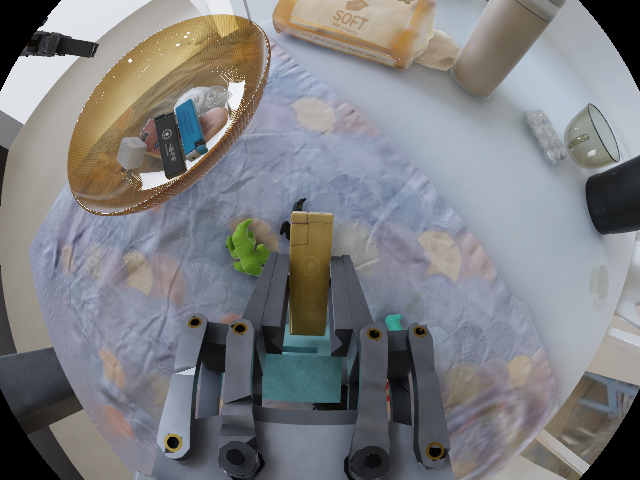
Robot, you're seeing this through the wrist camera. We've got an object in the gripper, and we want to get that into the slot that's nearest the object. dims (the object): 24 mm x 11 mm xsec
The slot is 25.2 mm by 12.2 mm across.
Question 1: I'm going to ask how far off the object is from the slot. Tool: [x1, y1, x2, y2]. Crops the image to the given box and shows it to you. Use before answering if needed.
[190, 160, 400, 370]
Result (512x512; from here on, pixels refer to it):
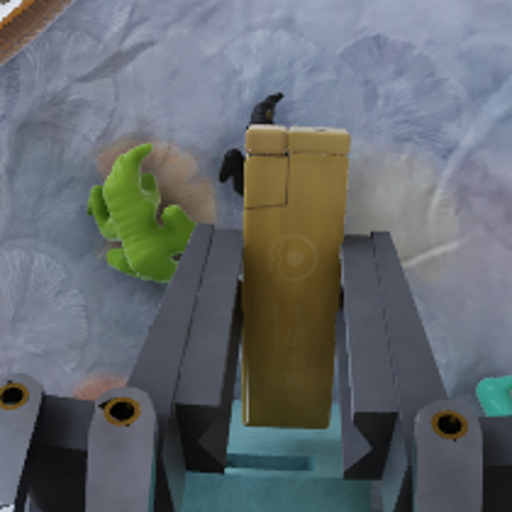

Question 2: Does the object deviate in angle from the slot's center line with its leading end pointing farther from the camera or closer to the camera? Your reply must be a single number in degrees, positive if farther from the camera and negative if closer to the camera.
21

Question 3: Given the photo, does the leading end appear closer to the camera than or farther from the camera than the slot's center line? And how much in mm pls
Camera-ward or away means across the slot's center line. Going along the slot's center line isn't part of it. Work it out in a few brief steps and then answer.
Leading end at [285, 419], slot at [265, 462]
Gap along the axis ≈ 8.0 mm
Pushed straight in, it lands at [285, 446]
Its miss has a component of 16.2 px farther from the camera
Scale that way ≈ 1.08 px/mm
Offset = 16.2 / 1.08 = 15.0 mm
Answer: 15.0 mm farther
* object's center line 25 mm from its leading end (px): [288, 341]
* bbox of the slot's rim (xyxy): [212, 452, 314, 471]
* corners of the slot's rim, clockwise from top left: [220, 452], [314, 457], [314, 471], [212, 466]
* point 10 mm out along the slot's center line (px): [265, 425]
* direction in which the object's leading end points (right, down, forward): [-0.05, 0.97, 0.23]
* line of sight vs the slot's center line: 72 degrees
